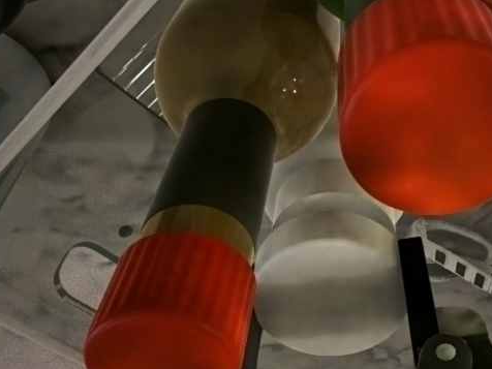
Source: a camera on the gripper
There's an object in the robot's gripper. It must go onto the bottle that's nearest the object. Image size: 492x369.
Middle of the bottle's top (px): (333, 241)
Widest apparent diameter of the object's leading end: 151 px
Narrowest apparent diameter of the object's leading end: 114 px
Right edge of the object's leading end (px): (406, 271)
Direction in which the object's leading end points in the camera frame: [-0.02, -0.48, 0.88]
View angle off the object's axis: 42 degrees
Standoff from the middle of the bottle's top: 10 mm
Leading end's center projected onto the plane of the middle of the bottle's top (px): (331, 246)
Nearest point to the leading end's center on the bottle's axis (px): (333, 264)
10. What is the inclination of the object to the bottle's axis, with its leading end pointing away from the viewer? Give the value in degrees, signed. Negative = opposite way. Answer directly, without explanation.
4
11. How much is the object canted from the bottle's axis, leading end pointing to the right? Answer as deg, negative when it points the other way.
0
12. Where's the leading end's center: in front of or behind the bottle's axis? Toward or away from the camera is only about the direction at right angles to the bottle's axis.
Behind
